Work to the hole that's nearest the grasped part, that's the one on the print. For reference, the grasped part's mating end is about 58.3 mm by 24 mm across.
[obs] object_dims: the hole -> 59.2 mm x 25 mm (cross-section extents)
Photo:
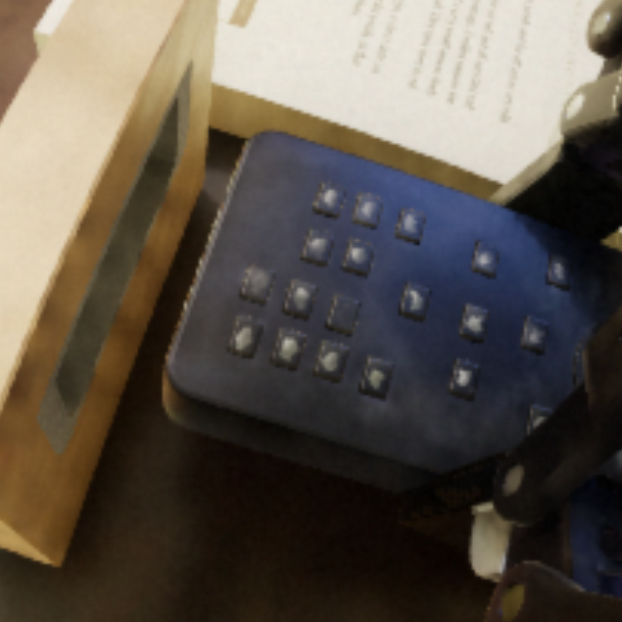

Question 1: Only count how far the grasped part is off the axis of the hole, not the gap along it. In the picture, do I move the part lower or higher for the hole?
Move it lower in the picture.

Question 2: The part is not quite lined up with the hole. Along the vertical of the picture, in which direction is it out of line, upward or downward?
Upward

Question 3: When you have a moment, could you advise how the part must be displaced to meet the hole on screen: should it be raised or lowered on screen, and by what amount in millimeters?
Lowered, 1.8 mm

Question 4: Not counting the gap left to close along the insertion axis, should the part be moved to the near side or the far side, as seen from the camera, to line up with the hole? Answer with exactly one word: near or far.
near
